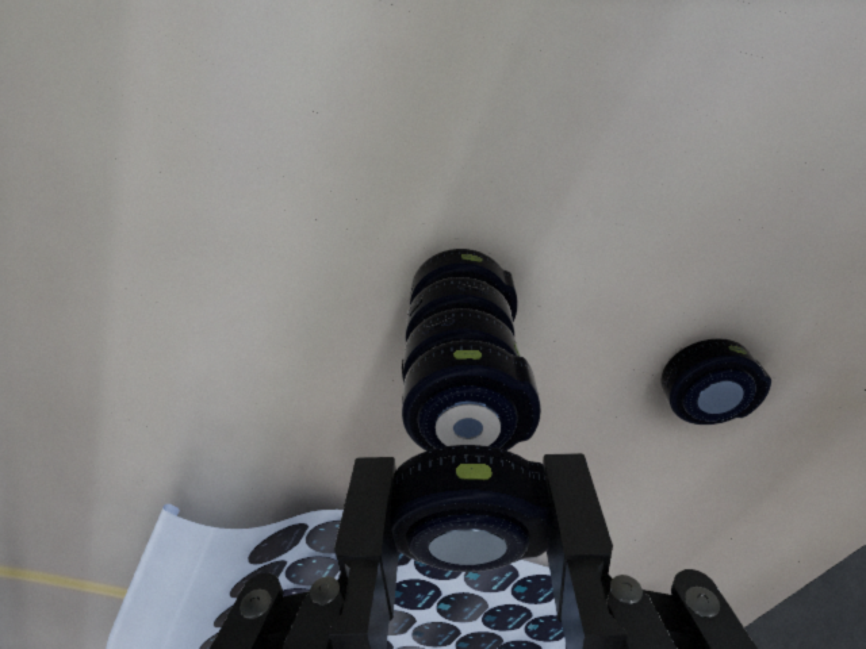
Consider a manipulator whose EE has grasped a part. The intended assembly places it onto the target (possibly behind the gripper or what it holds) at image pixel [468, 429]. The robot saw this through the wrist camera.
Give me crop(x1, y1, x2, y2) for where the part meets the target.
crop(350, 360, 570, 580)
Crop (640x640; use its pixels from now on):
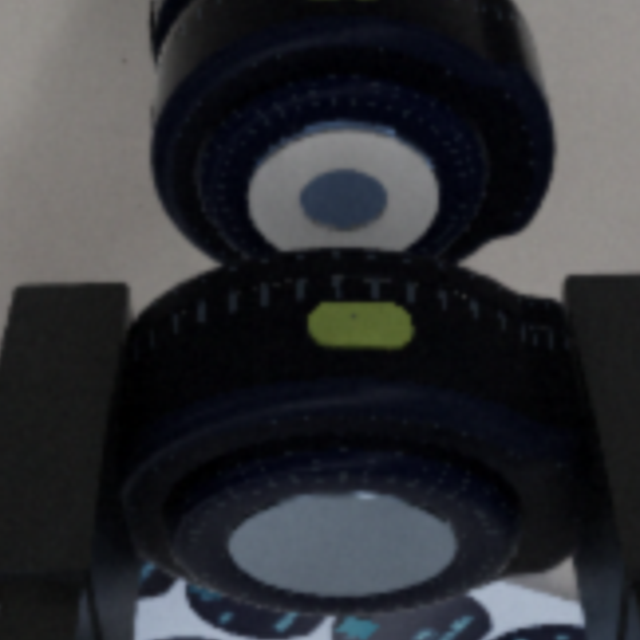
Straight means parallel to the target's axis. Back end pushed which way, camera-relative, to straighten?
Toward the camera.
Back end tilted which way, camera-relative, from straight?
Away from the camera.
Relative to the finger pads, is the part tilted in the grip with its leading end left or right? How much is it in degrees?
0 degrees
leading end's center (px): (351, 368)
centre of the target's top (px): (343, 203)
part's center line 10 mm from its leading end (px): (356, 514)
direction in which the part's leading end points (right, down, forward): [0.02, -0.69, 0.72]
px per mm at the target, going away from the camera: 9.4
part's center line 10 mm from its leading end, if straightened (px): (358, 501)
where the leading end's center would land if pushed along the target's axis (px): (341, 193)
